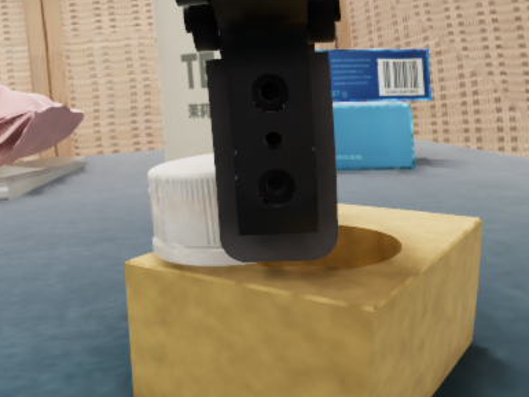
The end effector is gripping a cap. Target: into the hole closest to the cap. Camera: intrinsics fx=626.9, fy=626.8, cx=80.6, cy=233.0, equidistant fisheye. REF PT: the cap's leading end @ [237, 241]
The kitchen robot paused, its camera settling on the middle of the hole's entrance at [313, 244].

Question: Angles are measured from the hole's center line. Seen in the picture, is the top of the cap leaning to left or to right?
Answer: left

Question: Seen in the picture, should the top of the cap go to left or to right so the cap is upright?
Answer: right

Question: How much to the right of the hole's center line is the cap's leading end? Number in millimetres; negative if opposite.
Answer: -17

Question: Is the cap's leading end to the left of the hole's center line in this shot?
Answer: yes
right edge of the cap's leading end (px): [320, 234]
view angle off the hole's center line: 75°
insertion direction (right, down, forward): [0.09, 0.97, 0.22]
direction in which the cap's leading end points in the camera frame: [0.15, 0.97, 0.20]
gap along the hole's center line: 1 mm
